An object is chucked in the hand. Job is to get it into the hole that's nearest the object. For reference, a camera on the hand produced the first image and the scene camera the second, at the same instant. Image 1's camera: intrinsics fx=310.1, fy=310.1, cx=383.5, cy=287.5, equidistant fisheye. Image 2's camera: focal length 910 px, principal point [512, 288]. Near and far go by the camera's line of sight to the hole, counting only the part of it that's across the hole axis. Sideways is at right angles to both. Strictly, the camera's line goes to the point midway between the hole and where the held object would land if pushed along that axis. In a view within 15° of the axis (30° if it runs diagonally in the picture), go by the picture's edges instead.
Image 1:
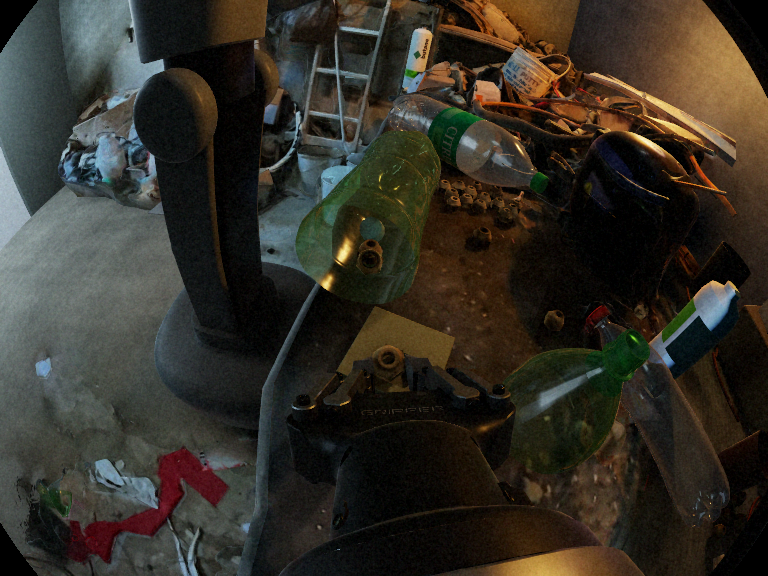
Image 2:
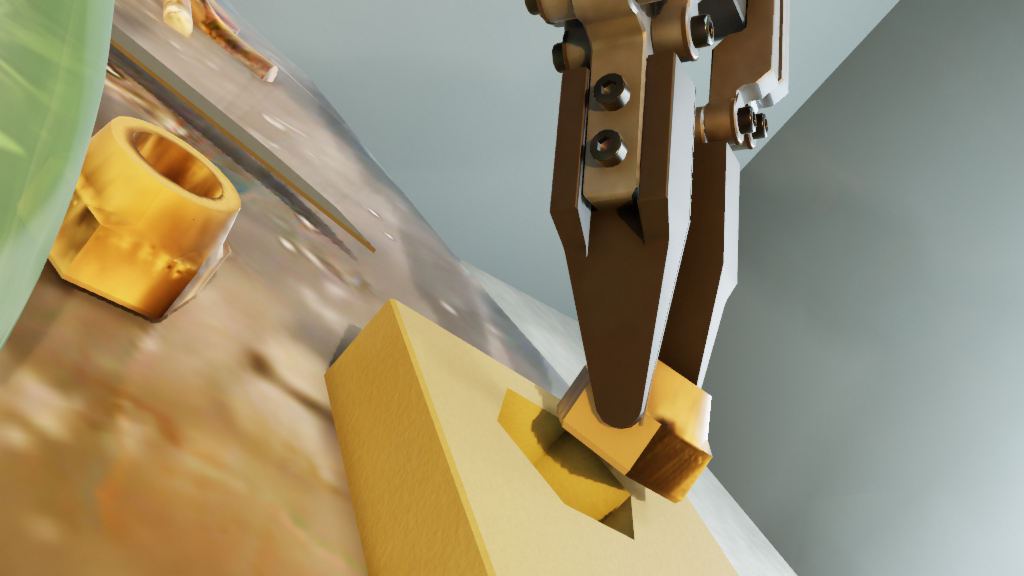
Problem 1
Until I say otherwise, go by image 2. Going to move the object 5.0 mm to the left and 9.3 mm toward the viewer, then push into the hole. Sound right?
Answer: Not yet. Swing the object's top 9.3° to the right and 9.1° toward the viewer, pivoting on its bottom. Then make that move, and push it straight in.
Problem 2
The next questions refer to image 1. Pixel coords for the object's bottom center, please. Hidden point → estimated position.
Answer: [387, 365]
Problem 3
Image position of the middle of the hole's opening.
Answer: [401, 368]
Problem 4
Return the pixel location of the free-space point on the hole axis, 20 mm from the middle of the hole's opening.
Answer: [405, 356]
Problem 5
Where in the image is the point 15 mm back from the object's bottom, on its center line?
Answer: [388, 359]
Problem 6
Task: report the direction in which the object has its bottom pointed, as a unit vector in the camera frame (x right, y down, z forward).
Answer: [-0.02, 0.50, 0.86]
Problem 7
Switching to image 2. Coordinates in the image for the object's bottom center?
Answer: [613, 456]
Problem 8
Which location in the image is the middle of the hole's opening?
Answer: [567, 459]
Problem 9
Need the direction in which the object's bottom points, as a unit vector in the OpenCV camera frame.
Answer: [-0.57, 0.82, 0.02]
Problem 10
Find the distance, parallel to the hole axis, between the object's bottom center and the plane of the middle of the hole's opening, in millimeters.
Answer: 3.4 mm
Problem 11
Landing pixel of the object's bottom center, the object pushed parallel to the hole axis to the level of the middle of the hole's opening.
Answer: [600, 469]
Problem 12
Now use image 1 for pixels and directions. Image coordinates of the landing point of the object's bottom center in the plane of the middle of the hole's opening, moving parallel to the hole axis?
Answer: [387, 367]
